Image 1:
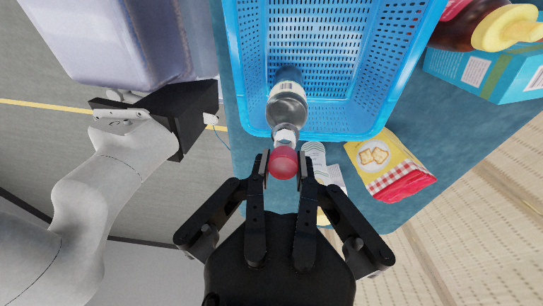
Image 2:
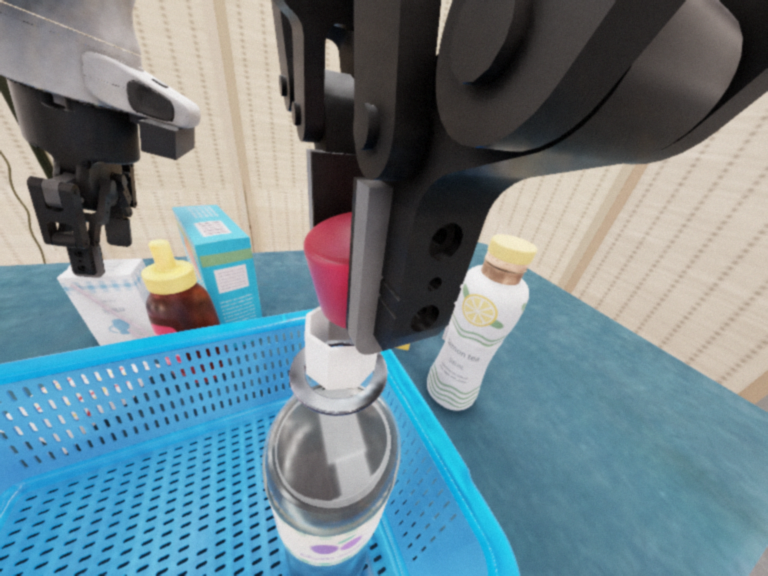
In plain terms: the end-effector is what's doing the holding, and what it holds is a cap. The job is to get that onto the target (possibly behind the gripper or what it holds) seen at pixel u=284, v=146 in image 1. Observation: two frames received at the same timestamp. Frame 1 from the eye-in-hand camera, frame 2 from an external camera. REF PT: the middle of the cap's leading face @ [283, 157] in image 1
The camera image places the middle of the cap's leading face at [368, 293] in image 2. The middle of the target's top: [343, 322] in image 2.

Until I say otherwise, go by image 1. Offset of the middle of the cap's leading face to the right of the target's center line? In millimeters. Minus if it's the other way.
-0.3
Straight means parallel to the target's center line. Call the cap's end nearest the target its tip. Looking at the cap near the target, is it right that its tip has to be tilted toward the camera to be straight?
Yes
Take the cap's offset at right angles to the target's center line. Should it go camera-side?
Yes.
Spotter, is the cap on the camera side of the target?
No
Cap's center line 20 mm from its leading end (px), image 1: [282, 168]
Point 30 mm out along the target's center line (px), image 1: [283, 166]
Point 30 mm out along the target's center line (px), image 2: [349, 231]
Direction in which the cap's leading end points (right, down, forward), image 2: [0.06, 0.77, 0.63]
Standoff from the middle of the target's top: 9.9 mm
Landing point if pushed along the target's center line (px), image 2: [365, 318]
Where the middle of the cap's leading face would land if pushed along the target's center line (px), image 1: [284, 151]
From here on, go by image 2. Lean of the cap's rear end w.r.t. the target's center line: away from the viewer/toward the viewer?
Toward
